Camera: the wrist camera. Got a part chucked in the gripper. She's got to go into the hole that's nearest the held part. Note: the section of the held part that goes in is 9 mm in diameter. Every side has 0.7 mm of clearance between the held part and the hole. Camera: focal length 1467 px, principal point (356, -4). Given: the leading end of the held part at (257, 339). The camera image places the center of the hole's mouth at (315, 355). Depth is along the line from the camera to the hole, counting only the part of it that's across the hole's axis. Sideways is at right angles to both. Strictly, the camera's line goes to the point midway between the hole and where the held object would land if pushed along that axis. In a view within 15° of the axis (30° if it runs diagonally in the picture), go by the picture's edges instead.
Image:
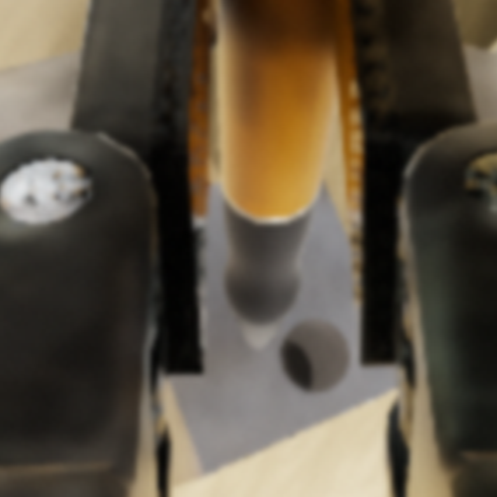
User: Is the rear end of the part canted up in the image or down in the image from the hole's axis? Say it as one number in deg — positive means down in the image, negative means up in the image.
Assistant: -16
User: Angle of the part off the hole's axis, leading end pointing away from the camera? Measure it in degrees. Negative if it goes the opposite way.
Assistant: 8
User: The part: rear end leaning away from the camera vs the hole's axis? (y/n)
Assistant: No
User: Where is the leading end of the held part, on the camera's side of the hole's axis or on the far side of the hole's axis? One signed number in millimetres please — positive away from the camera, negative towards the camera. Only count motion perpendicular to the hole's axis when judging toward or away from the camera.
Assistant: -8.0
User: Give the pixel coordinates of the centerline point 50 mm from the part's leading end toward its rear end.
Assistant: (270, 186)
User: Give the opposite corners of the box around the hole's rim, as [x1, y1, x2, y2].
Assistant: [281, 319, 349, 392]
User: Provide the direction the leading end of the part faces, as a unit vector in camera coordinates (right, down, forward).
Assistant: [-0.08, 0.54, 0.84]
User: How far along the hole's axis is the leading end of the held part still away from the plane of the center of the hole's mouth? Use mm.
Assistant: 4.1 mm
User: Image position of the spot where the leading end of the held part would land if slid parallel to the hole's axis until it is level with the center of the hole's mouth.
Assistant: (250, 344)
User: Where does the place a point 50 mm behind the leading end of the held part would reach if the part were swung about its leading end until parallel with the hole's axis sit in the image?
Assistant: (381, 265)
